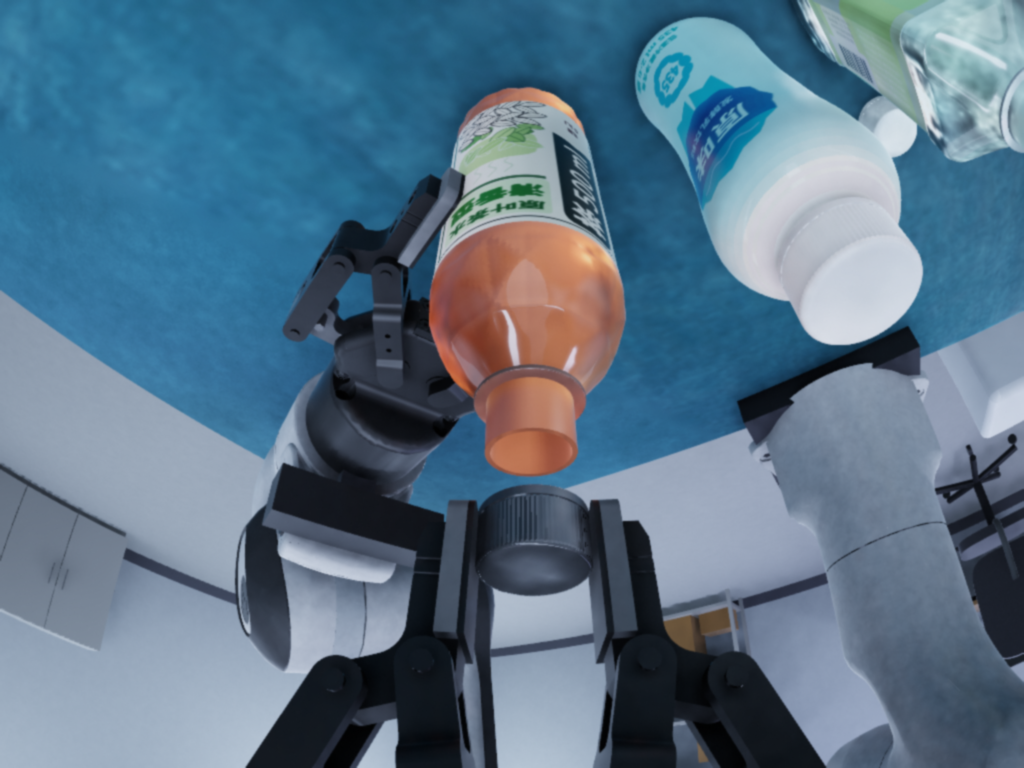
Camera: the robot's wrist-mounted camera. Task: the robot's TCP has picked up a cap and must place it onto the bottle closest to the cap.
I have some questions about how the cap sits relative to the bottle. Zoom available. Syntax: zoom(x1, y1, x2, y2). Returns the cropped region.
zoom(380, 350, 650, 620)
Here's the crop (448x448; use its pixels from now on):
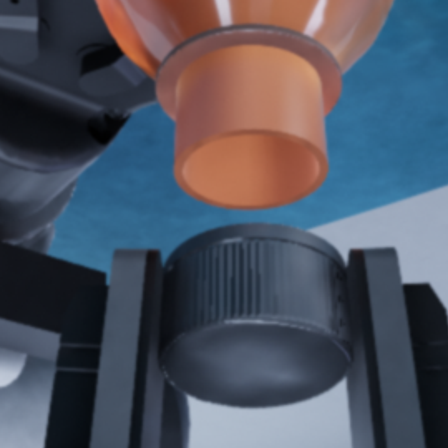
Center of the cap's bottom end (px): (254, 277)
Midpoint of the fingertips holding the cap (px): (254, 314)
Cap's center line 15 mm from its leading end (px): (255, 358)
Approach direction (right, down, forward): [0.00, -0.78, 0.63]
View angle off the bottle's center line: 59°
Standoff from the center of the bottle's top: 14 mm
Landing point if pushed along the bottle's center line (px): (252, 201)
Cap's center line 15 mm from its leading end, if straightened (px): (256, 364)
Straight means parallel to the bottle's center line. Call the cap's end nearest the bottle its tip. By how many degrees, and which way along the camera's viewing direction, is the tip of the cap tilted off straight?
9° away from the camera
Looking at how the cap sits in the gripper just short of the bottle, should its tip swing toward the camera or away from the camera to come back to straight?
Its tip should swing 9° toward the camera.
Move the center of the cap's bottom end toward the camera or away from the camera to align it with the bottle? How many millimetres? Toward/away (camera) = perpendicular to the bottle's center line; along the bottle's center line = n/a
Toward, 9 mm
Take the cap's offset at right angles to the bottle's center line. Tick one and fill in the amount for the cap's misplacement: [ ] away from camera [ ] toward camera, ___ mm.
Away from camera, 9 mm
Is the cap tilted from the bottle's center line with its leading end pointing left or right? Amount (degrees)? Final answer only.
Right, 1°
